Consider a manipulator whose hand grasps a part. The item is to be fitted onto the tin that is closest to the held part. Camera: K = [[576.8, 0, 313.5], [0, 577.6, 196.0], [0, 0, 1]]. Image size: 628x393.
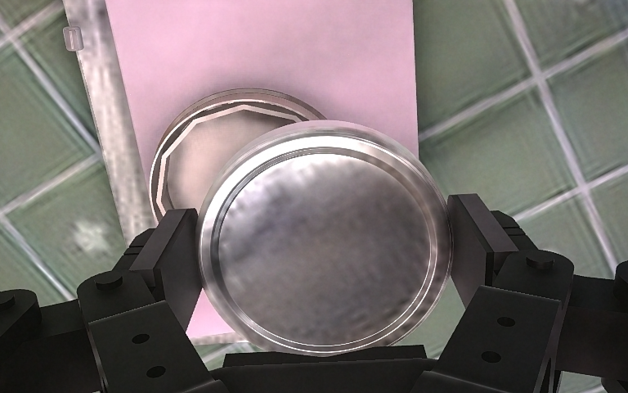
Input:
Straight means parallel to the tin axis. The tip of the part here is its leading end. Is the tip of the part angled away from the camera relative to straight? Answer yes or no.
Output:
yes
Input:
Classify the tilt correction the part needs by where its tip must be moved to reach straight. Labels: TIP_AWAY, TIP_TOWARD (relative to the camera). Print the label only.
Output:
TIP_TOWARD
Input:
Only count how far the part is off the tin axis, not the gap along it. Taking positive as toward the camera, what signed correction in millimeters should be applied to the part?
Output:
-2.5 mm
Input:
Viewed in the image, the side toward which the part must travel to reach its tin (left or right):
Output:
Left
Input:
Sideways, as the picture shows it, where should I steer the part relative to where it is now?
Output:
Further left
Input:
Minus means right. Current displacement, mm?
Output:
-21.8 mm
